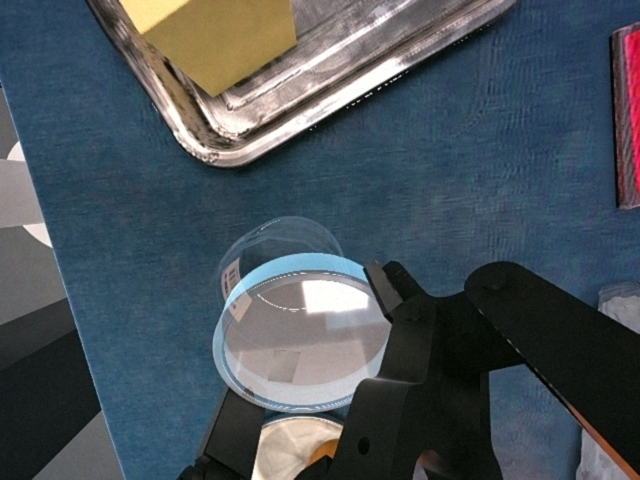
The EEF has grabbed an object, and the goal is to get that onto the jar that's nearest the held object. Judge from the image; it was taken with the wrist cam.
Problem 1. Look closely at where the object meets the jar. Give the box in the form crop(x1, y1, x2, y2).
crop(160, 120, 520, 480)
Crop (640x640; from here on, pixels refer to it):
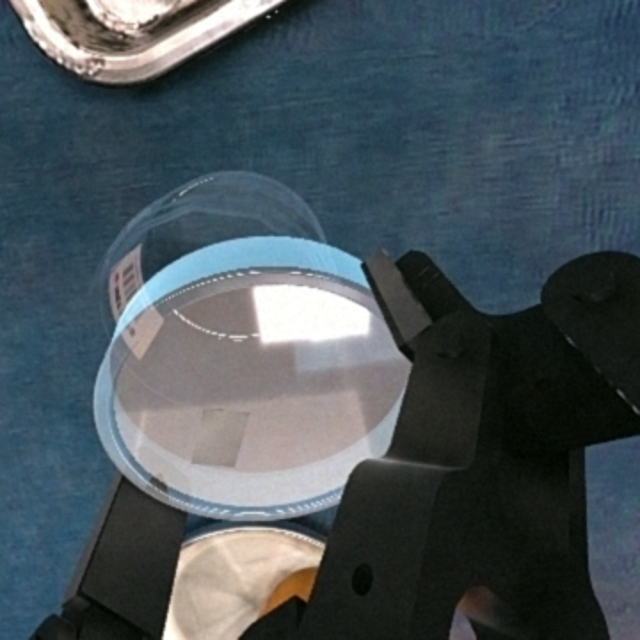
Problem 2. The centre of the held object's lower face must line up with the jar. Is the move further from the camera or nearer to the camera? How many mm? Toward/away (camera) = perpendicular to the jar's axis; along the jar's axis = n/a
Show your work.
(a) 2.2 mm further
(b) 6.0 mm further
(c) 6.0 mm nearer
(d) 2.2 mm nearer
Leading end at (266,370), jar at (213,326)
Gap along the axis ≈ 14.7 mm
Pushed straight on, it lands at (268,343)
Its miss has a component of 6.5 px further from the camera
Scale that way ≈ 2.94 px/mm
Offset = 6.5 / 2.94 = 2.2 mm
So: d
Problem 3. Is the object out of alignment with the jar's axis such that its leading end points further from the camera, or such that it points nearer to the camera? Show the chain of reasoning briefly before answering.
If it were straight, the object would be seen about 33° from end-on
It's seen about 44° from end-on
Its tail end leans 44 - 33 = 11° further from the camera, so its leading end points nearer to the camera
So: Nearer
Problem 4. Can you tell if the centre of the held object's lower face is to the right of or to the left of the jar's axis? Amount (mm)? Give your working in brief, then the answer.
Leading end at (266,370), jar at (213,326)
Gap along the axis ≈ 14.7 mm
Pushed straight on, it lands at (268,343)
Its miss has a component of 56.6 px to the right
Scale that way ≈ 3.2 px/mm
Offset = 56.6 / 3.2 = 17.7 mm
So: 17.7 mm right
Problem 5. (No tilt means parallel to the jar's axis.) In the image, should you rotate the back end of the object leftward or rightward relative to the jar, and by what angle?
Leftward, 7°
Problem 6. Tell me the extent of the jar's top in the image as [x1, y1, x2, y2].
[93, 208, 334, 430]
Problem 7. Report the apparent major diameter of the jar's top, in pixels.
244
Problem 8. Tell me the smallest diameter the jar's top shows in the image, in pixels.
222
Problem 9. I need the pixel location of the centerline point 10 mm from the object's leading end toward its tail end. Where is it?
(267,399)
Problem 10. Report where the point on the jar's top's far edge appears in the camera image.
(193,430)
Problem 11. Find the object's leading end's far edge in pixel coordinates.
(238,472)
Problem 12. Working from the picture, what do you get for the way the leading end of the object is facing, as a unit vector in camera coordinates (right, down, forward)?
[-0.08, -0.39, 0.92]
